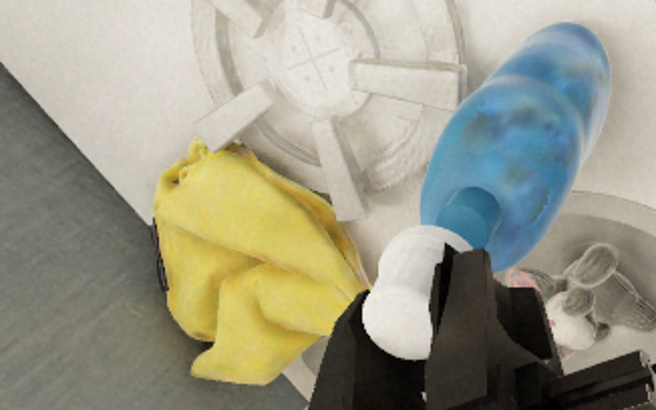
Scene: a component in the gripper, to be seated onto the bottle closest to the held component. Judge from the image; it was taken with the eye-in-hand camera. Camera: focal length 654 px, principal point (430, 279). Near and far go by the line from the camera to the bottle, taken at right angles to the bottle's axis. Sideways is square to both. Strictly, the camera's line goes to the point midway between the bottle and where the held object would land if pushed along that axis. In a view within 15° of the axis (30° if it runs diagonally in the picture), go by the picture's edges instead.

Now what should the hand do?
Tilt the component's rear end 4° left, pivoting on its leading end. Then guide it straight on.
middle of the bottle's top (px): (461, 231)
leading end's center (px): (434, 270)
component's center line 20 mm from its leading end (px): (408, 317)
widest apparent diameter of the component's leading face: 103 px
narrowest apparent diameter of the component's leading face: 83 px
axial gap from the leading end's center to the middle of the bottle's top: 20.3 mm
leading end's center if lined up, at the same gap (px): (435, 268)
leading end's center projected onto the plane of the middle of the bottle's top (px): (460, 232)
